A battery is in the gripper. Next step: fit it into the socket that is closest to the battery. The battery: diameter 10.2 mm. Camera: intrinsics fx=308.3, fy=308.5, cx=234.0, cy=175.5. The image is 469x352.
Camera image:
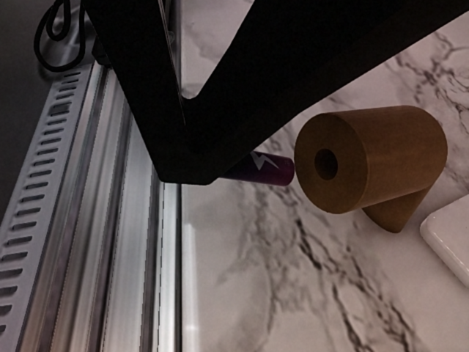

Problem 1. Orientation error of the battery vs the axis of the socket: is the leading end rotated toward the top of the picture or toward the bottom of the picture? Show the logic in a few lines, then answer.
Leading end at [287, 172]
10 mm back along its center line: [261, 168]
If it were straight, that would be at [262, 177]
The difference has a component of 9.1 px toward the top of the picture
At about 3.08 px/mm, that's 9.1 / 3.08 = 3.0 mm
Its tail end leans asin(3.0 / 10) = 17° that way, so its leading end points toward the bottom of the picture
Final answer: Down
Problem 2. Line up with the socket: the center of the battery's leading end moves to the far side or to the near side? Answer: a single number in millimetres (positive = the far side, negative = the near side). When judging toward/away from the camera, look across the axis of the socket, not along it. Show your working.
Leading end at [287, 172], socket at [325, 164]
Gap along the axis ≈ 19.2 mm
Pushed straight in, it lands at [329, 164]
Its miss has a component of 4.0 px to the near side
Scale that way ≈ 1.94 px/mm
Offset = 4.0 / 1.94 = 2.1 mm
Final answer: 2.1
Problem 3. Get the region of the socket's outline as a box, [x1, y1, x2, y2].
[314, 148, 337, 180]
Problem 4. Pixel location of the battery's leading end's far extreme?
[279, 174]
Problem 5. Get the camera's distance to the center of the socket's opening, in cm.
12.0 cm
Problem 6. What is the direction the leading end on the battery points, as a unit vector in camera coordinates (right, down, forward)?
[0.90, 0.13, 0.41]
